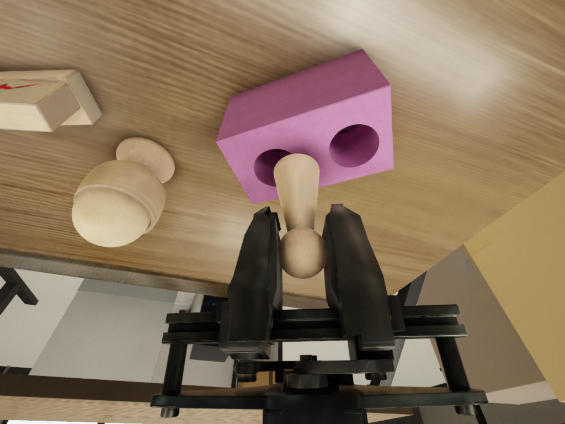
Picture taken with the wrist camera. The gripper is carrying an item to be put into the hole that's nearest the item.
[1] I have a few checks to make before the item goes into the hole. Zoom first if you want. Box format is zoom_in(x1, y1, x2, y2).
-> zoom_in(220, 100, 420, 300)
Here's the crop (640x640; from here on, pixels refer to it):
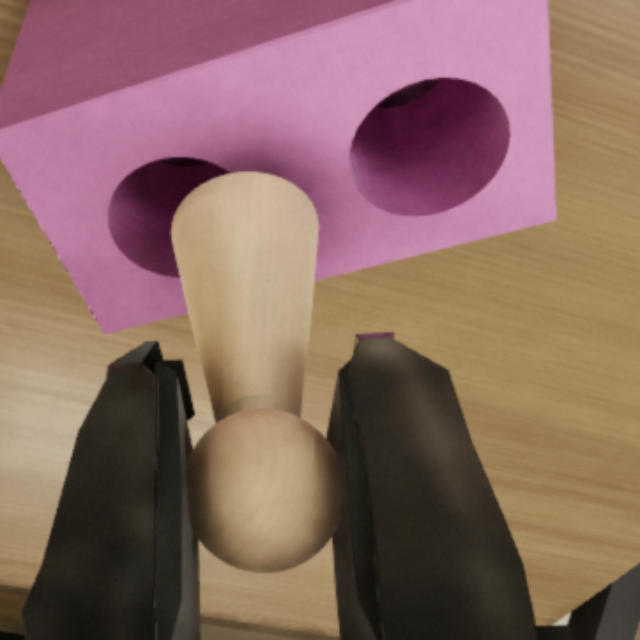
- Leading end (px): [244, 231]
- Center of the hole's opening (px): [181, 221]
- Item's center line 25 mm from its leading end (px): [252, 342]
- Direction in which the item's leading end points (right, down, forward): [-0.01, -0.75, 0.66]
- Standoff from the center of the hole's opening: 4.7 mm
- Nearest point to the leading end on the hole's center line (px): [181, 238]
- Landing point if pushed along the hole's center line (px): [243, 214]
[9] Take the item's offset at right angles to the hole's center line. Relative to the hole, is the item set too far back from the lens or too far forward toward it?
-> Too far forward toward the lens, 1.0 mm.
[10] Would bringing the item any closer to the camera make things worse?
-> Yes
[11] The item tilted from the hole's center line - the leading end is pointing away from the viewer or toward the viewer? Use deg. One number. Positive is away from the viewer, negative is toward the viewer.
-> -3
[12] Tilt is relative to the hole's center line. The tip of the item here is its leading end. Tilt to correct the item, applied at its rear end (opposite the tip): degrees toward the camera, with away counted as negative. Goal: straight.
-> 3°
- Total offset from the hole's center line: 10.7 mm
